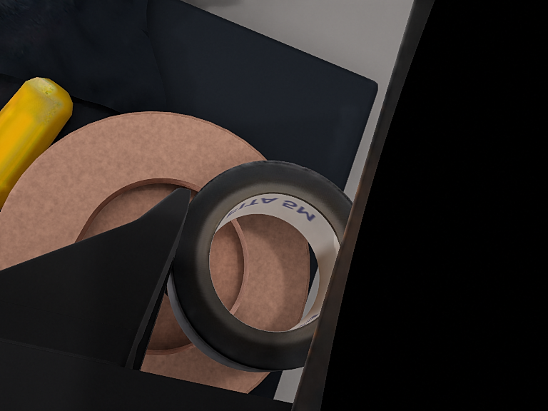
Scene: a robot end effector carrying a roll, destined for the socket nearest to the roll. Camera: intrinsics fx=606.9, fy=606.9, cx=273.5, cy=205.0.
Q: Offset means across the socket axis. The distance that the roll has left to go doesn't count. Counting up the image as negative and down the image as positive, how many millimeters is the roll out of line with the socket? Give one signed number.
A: +2.4 mm
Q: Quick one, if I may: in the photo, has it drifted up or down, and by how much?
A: Down, 2.4 mm
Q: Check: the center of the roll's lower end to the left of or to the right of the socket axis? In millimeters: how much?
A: right, 24.9 mm
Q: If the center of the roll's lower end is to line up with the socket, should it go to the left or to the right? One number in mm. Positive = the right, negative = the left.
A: -24.9
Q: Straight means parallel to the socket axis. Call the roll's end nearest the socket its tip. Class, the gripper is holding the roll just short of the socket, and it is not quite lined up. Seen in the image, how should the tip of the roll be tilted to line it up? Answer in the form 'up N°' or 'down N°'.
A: up 9°
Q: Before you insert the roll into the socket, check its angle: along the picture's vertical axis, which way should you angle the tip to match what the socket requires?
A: Up
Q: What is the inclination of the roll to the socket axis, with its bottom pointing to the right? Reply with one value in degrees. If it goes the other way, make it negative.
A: -2
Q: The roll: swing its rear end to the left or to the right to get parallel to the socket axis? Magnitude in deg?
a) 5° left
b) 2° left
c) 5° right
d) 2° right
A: b
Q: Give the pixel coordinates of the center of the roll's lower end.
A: (254, 275)
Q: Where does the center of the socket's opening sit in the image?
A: (156, 265)
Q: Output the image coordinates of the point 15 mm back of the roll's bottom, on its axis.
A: (266, 265)
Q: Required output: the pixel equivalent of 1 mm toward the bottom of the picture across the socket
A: 3.5
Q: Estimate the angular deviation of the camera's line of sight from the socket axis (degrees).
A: 0°
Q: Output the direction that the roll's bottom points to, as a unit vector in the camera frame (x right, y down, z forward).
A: [-0.22, 0.26, 0.94]
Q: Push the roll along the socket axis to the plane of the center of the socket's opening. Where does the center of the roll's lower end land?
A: (243, 274)
